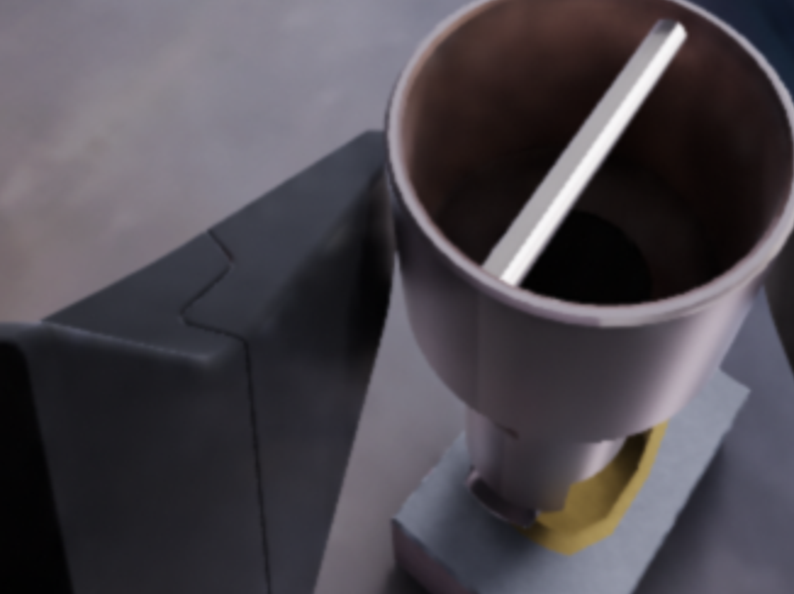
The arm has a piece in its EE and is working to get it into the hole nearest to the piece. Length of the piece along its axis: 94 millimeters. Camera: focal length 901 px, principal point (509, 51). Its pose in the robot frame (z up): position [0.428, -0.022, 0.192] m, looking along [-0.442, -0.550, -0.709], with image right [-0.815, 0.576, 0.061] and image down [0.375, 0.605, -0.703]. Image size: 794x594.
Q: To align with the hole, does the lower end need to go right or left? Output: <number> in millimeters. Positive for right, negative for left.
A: 7.1
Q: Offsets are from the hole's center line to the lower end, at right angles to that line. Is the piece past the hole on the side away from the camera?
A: No
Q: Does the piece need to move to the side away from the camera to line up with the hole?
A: Yes
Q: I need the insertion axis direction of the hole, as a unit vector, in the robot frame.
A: [0.00, 0.00, -1.00]
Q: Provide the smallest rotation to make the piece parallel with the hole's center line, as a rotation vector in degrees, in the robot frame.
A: [2, -4, 0]
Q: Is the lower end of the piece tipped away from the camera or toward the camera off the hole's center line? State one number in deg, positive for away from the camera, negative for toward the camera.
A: 5
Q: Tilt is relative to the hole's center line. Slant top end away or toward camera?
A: away
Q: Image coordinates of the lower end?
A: (542, 429)
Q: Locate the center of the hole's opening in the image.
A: (581, 433)
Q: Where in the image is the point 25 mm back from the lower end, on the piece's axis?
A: (551, 377)
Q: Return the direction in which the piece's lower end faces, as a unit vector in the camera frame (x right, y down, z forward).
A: [-0.03, 0.65, 0.76]
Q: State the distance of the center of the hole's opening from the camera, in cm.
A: 18.2 cm
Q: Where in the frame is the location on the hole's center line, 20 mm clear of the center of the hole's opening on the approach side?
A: (595, 386)
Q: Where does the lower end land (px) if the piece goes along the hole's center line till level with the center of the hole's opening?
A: (540, 437)
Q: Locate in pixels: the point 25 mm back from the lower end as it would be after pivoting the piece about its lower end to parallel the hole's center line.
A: (555, 366)
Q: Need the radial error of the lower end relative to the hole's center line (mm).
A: 7.7 mm
